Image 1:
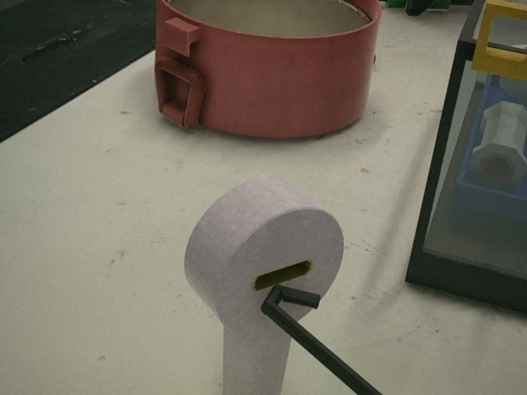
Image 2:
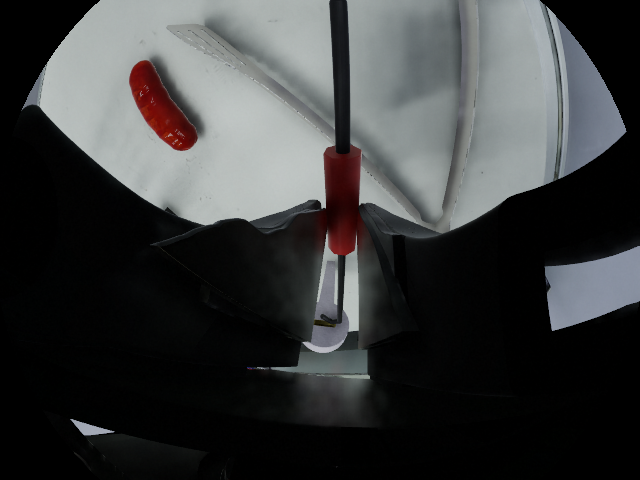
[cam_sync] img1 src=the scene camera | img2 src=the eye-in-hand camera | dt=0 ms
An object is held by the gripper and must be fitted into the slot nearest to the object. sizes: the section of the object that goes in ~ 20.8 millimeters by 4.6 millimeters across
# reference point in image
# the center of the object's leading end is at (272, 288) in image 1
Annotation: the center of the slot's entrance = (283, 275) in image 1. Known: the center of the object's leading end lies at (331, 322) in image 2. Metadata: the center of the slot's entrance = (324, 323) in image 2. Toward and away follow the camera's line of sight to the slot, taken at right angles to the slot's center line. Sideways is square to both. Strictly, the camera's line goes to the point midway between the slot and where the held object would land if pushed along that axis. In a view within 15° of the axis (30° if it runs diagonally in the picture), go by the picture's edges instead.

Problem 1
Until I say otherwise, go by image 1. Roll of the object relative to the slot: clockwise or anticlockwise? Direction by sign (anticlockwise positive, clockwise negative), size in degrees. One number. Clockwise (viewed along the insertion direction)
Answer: -6
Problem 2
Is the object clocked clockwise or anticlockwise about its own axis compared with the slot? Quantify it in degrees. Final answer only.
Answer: 6 degrees clockwise
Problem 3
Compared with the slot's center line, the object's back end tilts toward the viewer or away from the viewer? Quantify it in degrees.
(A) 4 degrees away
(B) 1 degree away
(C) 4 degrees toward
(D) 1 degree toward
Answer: A
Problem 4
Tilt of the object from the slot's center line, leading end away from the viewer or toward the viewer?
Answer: toward
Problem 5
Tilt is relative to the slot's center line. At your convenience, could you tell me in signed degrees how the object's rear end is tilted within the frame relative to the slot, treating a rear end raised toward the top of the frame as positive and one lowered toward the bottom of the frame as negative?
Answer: +4°
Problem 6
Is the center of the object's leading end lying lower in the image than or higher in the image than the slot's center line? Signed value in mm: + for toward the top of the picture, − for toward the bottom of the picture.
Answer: -5.6
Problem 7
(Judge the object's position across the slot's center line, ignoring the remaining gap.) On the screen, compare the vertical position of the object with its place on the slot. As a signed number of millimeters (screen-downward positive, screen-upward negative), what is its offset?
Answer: +5.6 mm
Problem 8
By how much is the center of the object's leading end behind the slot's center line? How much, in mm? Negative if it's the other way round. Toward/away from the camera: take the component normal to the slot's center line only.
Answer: -4.5
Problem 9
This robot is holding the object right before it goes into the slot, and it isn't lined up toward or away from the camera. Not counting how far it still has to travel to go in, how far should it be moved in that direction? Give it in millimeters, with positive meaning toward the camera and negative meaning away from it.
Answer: -4.5 mm
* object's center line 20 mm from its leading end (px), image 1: (313, 323)
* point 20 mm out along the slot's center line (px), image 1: (319, 309)
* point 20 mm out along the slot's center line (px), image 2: (325, 315)
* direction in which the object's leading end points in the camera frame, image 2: [0.06, 0.69, 0.72]
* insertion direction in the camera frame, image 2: [-0.05, 0.68, 0.73]
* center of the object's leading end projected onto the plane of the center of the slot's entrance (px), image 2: (331, 324)
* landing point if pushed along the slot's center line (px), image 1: (265, 281)
